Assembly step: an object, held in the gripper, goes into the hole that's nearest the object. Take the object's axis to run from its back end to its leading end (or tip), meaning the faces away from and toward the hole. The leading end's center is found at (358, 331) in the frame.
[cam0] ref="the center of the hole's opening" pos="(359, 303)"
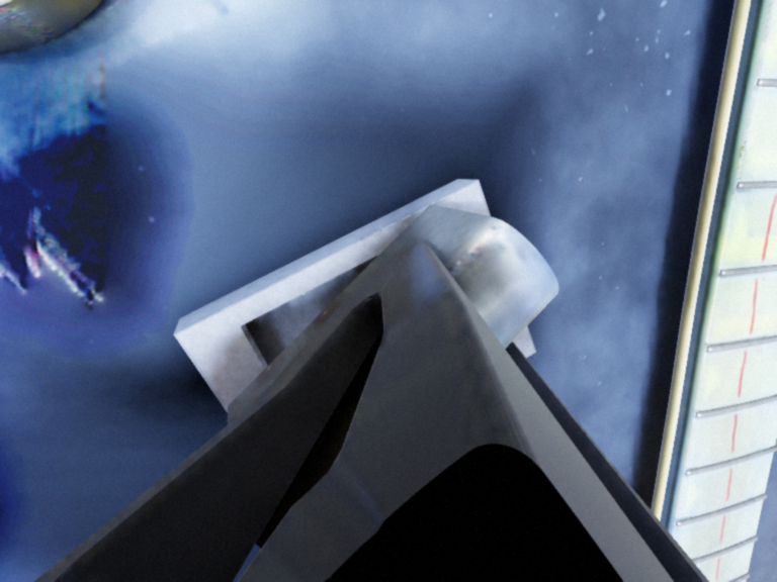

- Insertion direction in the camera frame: [-0.31, -0.24, 0.92]
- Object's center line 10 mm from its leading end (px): (369, 348)
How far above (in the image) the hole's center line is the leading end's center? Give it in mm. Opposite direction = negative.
1.4
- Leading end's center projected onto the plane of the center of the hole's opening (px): (335, 301)
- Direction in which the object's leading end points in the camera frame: [-0.31, -0.26, 0.92]
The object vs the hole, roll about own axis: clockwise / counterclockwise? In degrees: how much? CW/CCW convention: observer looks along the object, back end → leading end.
Counterclockwise, 18°
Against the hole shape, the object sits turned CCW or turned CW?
CCW
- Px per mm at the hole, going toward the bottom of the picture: 3.3
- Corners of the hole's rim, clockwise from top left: (237, 327), (441, 221), (465, 283), (274, 387)
